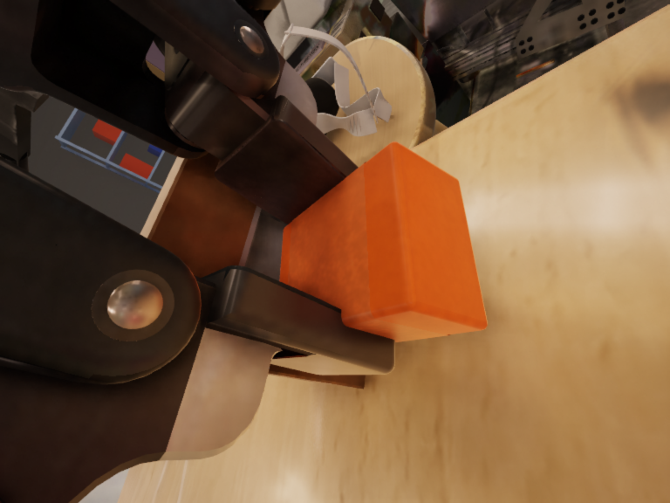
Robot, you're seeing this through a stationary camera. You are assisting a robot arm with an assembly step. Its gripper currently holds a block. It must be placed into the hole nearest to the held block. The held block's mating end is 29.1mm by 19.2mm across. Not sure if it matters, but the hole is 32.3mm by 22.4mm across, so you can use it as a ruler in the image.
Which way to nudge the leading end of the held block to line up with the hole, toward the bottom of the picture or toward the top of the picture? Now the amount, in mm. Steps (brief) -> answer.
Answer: Leading end at (312, 286), hole at (289, 254)
Gap along the axis ≈ 7.1 mm
Pushed straight in, it lands at (295, 290)
Its miss has a component of 36.3 px toward the bottom of the picture
Scale that way ≈ 3.72 px/mm
Offset = 36.3 / 3.72 = 9.8 mm
Answer: 9.8 mm up

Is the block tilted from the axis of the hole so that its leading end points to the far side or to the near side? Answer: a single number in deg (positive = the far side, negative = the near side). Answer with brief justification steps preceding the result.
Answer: Leading end at (312, 286)
30 mm back along its center line: (405, 247)
If it were straight, that would be at (416, 262)
The difference has a component of 4.8 px to the near side
At about 3.05 px/mm, that's 4.8 / 3.05 = 1.6 mm
Its tail end leans asin(1.6 / 30) = 3° that way, so its leading end points to the far side
Answer: +3

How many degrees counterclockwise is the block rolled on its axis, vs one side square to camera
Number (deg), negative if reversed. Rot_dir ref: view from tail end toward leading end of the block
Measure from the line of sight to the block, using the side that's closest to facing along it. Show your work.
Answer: Across its leading end, its midline runs from (310, 346) to (313, 235)
Square to the camera, that would run from (334, 340) to (290, 234)
So it's rolled about 29° clockwise
Answer: -29

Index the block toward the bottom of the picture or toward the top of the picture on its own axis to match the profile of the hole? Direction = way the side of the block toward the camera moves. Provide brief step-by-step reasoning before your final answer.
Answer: Across its leading end, its midline runs from (310, 346) to (313, 235)
Matched to the hole, that would run from (303, 345) to (319, 237)
So it's rolled about 7° toward the bottom of the picture
Answer: Up

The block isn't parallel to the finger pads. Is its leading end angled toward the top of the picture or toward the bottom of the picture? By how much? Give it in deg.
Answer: 1 degree up

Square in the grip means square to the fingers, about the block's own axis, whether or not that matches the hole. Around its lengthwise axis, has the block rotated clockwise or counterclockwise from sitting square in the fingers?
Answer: Counterclockwise

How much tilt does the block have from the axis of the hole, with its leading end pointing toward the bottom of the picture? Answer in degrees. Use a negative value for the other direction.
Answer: +6

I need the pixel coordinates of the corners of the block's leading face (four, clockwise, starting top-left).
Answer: (282, 225), (341, 244), (342, 348), (272, 343)

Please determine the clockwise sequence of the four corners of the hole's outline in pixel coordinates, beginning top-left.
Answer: (267, 186), (328, 221), (311, 323), (234, 299)

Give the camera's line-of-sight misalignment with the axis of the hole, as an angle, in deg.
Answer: 37

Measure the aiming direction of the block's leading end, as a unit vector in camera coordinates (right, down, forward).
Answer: [-0.60, 0.32, 0.74]

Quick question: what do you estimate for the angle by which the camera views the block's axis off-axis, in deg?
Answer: 36

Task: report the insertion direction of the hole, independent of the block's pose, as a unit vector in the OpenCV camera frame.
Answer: [-0.67, 0.23, 0.71]

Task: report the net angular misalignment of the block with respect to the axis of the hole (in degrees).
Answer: 7
